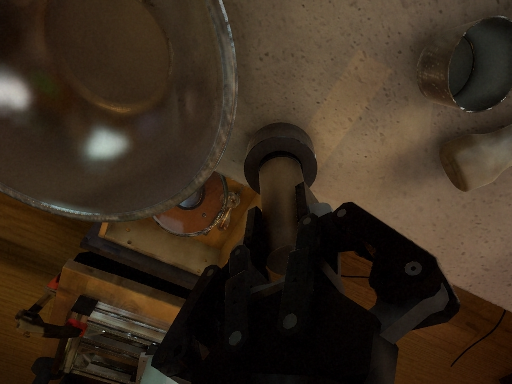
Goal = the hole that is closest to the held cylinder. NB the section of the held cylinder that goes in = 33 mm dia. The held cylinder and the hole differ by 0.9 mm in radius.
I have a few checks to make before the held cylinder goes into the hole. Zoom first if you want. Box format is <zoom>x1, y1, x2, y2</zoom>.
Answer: <zoom>170, 110, 350, 290</zoom>
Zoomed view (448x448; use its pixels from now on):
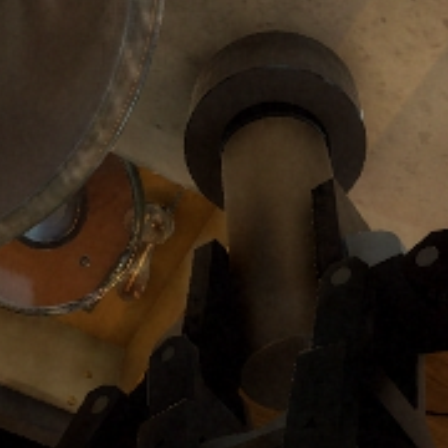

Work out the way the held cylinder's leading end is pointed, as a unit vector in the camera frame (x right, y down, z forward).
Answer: [-0.05, -0.69, 0.72]

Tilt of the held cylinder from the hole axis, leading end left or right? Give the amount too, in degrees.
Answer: left, 6°

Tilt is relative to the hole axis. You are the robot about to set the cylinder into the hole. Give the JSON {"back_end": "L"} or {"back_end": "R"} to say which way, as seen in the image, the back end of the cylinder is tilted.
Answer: {"back_end": "R"}

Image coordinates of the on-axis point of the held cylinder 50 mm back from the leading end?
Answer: (294, 278)

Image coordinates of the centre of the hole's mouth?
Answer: (274, 151)

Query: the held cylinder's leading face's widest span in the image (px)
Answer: 108 px

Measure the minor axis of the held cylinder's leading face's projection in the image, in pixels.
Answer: 81 px

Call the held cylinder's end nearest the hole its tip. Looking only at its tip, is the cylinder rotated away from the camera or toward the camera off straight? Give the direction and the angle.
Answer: Toward the camera, 10°

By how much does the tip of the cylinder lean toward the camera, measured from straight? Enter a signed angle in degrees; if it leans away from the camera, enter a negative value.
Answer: 10°

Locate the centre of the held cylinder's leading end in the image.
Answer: (273, 154)

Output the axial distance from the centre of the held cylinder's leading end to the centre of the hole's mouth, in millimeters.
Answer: 4.8 mm

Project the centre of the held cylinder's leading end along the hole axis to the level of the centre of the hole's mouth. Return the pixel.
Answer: (273, 146)

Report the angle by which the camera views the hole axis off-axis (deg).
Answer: 30°

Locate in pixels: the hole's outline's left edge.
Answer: (218, 151)

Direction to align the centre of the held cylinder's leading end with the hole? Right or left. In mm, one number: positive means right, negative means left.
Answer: 0.3

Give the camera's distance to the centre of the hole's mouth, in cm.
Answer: 24.8 cm

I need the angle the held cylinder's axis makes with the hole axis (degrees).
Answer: 12°
